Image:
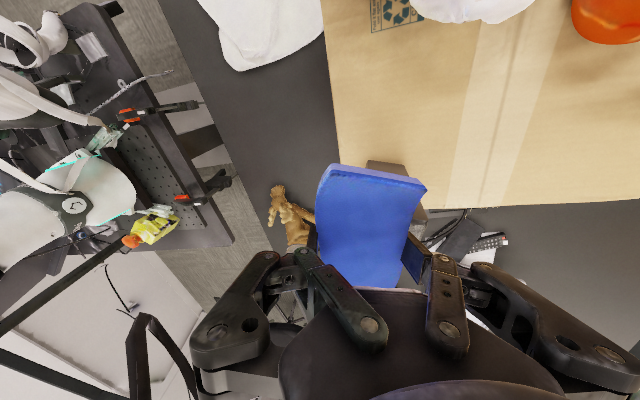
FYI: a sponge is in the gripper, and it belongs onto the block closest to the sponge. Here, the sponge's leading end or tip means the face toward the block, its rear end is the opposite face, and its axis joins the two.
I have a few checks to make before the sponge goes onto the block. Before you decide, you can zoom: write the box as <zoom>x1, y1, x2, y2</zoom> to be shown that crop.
<zoom>260, 150, 490, 380</zoom>
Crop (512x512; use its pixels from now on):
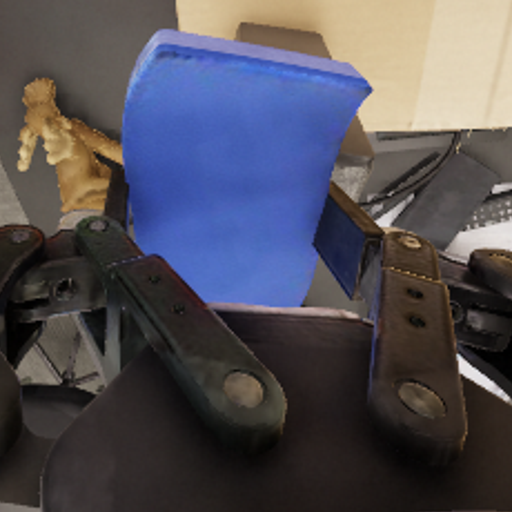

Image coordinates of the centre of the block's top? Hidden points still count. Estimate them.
[299, 180]

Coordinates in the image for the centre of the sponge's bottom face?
[218, 183]

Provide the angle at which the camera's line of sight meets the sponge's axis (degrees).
37.2°

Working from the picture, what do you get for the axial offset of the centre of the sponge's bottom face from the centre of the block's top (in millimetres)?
11.9 mm

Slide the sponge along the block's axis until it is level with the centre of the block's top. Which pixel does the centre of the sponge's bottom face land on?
[219, 163]

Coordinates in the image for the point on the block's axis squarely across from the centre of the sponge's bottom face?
[303, 201]

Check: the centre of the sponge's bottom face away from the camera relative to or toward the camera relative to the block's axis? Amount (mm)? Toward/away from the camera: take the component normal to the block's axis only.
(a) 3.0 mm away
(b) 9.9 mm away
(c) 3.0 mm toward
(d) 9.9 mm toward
d

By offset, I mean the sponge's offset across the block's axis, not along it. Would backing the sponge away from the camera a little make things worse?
No

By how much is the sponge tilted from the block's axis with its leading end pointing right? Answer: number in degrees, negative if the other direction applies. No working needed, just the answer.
-8.8

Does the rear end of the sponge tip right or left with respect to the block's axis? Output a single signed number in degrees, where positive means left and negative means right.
-8.8

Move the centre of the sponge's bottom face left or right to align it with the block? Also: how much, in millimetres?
Right, 29.7 mm

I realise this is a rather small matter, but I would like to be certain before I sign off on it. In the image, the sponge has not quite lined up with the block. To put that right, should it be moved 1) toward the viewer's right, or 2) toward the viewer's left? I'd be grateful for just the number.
1

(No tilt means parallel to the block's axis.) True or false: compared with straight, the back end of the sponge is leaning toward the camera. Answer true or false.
true
